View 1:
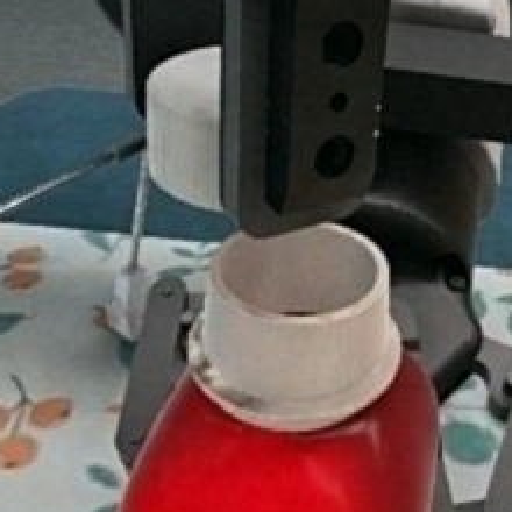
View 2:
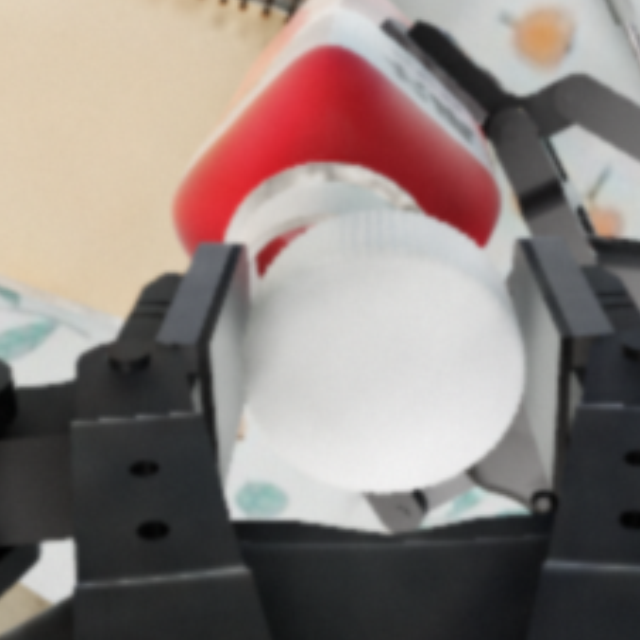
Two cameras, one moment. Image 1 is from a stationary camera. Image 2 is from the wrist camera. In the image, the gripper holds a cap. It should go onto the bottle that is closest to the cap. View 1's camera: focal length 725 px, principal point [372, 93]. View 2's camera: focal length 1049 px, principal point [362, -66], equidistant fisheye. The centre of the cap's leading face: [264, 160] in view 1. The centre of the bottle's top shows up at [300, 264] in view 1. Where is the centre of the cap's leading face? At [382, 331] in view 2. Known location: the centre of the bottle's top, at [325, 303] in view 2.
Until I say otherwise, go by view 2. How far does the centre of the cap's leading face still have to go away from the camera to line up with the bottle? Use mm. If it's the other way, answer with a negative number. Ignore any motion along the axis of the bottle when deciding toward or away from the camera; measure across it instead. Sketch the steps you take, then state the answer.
View 2: leading end at [382, 331], bottle at [325, 303]
View 1: leading end at [264, 160], bottle at [300, 264]
Let g be the gap along the axis, d the offset away from view 2's camera, and s the offset to the right in view 2
s ≈ 9.4 mm
In view 2 it looks 3.4 mm out along the axis: 0.42 g + 0.91 d - 0.06 s = 3.4
In view 1 it looks 18.4 mm out along the axis: 0.83 g + 0.25 d + 0.49 s = 18.4
Solving: g = 17.8 mm, d = -3.8 mm
Final answer: 3.8
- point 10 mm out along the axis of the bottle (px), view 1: [302, 216]
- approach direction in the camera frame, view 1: [-0.08, 0.94, 0.34]
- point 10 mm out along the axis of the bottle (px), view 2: [322, 329]
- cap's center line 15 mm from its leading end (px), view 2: [383, 376]
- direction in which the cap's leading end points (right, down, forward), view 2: [0.01, -0.07, 1.00]
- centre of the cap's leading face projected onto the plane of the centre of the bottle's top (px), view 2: [380, 285]
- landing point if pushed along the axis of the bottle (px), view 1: [261, 243]

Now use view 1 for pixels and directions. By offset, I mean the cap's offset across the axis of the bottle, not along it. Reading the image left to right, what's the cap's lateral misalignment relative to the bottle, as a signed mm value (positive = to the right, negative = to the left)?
-7.5 mm

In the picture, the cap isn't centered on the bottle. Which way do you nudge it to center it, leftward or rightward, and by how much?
Rightward, 7.5 mm

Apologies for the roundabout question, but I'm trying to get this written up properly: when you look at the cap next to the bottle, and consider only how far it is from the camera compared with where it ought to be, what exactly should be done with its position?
Move it closer to the camera
